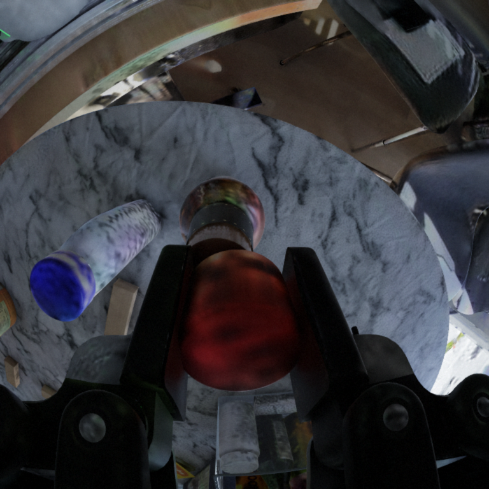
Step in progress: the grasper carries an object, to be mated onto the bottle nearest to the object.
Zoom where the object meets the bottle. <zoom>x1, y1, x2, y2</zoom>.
<zoom>140, 170, 340, 370</zoom>
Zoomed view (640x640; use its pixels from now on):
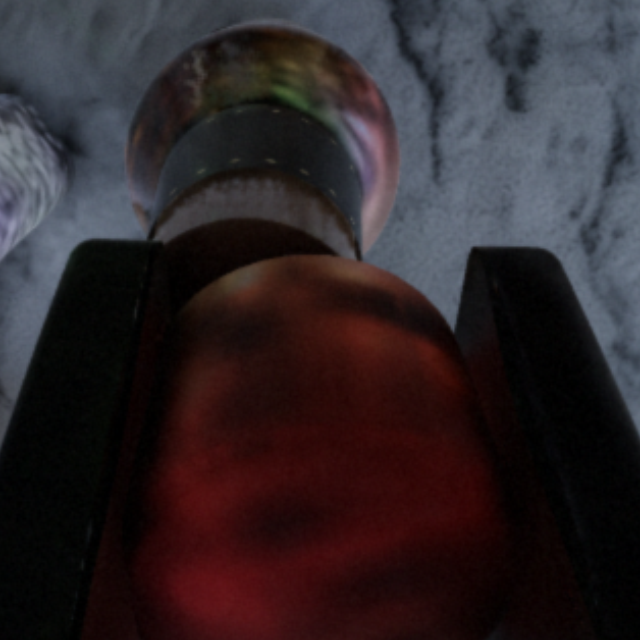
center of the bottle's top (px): x=246, y=344
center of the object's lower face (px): x=307, y=401
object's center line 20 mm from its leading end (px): x=323, y=584
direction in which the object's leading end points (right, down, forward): [-0.08, -0.38, 0.92]
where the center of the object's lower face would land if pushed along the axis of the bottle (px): x=305, y=384
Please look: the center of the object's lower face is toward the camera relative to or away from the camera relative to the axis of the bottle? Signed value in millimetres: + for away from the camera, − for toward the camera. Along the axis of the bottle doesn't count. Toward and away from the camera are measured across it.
4
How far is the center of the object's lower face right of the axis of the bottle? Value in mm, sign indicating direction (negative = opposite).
5
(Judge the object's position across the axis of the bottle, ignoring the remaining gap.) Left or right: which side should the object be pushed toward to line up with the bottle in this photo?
left
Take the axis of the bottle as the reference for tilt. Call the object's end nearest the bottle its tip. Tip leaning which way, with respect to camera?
Toward the camera.
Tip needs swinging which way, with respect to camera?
Away from the camera.
